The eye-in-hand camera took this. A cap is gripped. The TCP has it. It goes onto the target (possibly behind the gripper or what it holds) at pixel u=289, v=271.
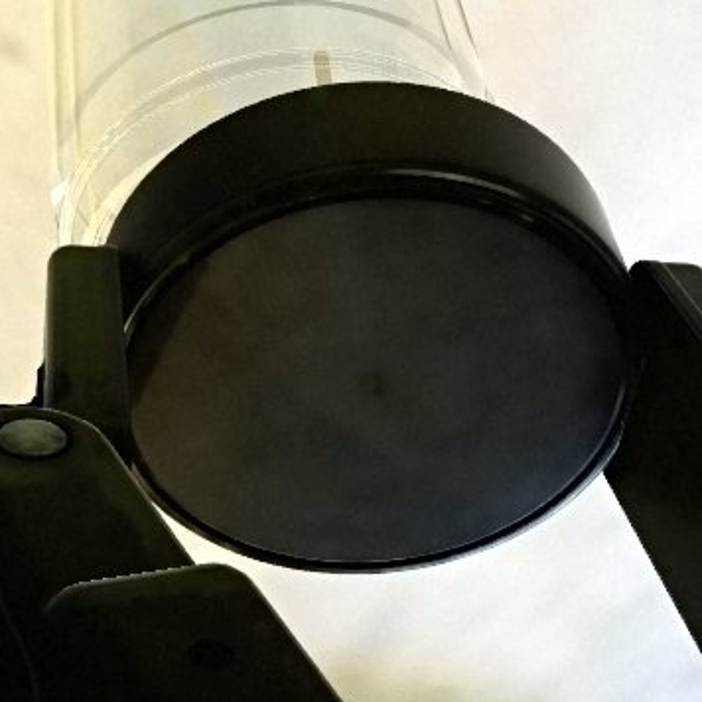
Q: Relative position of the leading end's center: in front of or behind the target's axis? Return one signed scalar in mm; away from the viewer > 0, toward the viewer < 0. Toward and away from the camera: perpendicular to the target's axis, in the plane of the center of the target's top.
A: -0.2

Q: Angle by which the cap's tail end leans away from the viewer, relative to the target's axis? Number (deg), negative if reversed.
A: -9

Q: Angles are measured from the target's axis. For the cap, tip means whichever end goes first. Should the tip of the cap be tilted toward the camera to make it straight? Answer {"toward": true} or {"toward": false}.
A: {"toward": true}
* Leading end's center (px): [350, 295]
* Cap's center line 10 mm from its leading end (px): [363, 362]
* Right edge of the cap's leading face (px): [615, 256]
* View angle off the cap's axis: 39 degrees
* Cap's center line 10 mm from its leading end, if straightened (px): [364, 374]
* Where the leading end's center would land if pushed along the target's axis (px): [344, 261]
